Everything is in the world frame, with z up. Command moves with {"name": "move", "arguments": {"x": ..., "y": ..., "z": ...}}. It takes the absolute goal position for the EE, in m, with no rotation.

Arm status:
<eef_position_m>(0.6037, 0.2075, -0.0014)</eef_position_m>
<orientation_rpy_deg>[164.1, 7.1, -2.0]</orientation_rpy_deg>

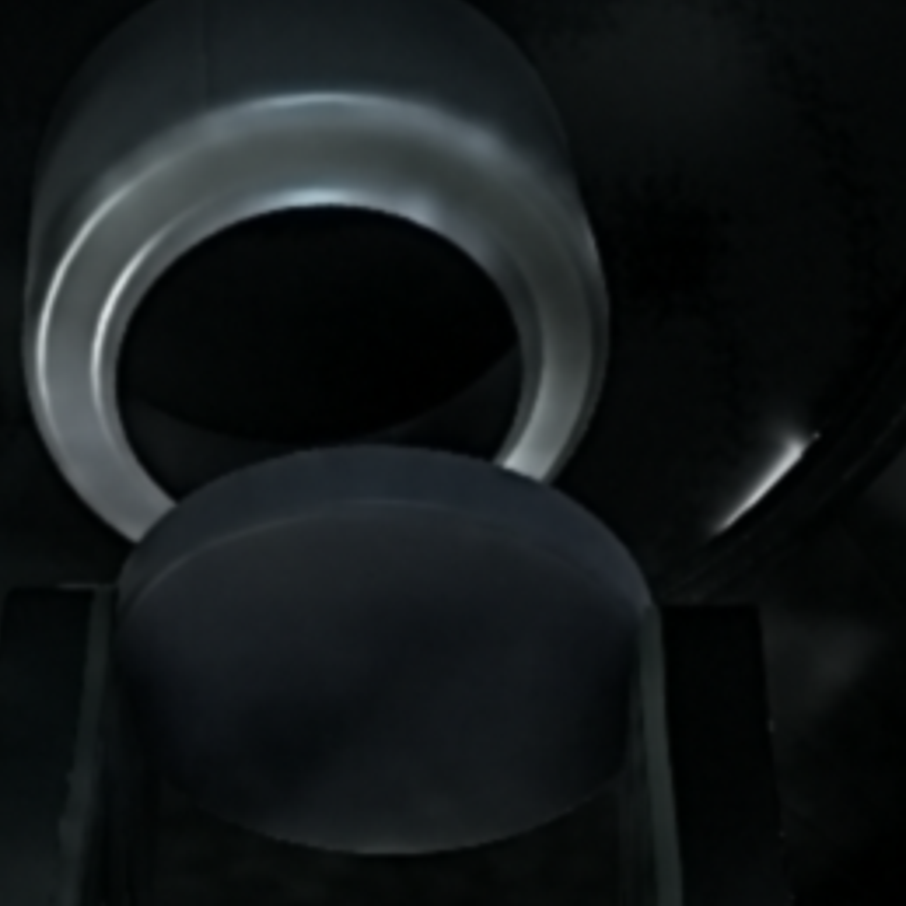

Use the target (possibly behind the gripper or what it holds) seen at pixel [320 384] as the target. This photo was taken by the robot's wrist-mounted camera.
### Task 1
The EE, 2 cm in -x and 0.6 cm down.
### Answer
{"name": "move", "arguments": {"x": 0.5837, "y": 0.2075, "z": -0.0074}}
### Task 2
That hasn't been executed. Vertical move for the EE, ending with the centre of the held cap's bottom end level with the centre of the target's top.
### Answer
{"name": "move", "arguments": {"x": 0.6037, "y": 0.2075, "z": -0.0284}}
